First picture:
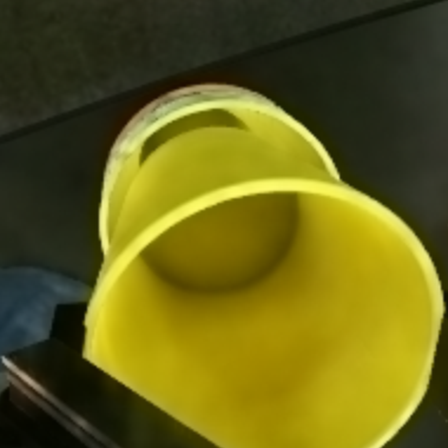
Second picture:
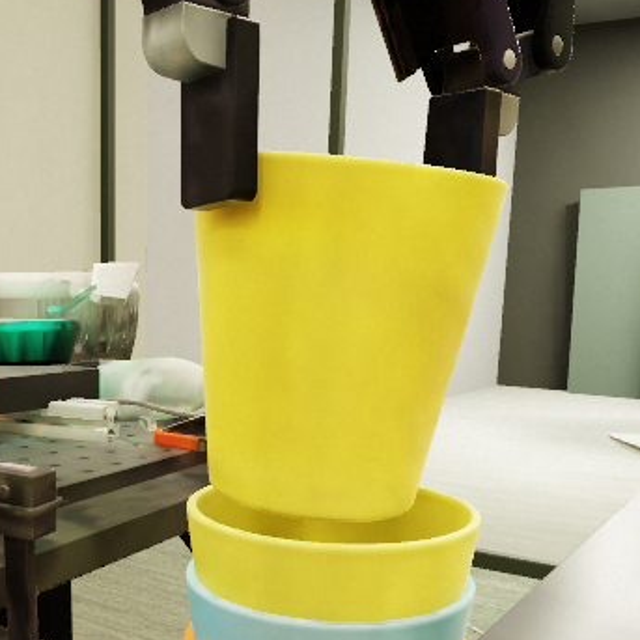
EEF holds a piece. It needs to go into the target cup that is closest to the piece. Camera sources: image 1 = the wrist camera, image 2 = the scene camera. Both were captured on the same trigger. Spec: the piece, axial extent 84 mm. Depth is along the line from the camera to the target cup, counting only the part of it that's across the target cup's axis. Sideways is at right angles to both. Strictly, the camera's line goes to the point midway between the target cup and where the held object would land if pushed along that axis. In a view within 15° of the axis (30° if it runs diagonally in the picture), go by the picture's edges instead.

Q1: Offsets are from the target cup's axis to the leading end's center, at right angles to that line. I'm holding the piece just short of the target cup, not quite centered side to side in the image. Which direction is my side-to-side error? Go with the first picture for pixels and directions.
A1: Leftward.
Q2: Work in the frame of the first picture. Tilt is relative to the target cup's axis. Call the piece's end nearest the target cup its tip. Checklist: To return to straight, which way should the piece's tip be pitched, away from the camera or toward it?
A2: The tip should be pitched 4.6° away from the camera.
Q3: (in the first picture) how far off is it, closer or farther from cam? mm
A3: closer, 5.9 mm
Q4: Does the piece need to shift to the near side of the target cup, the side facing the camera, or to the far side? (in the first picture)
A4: far
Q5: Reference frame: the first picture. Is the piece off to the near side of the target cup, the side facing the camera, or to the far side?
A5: near
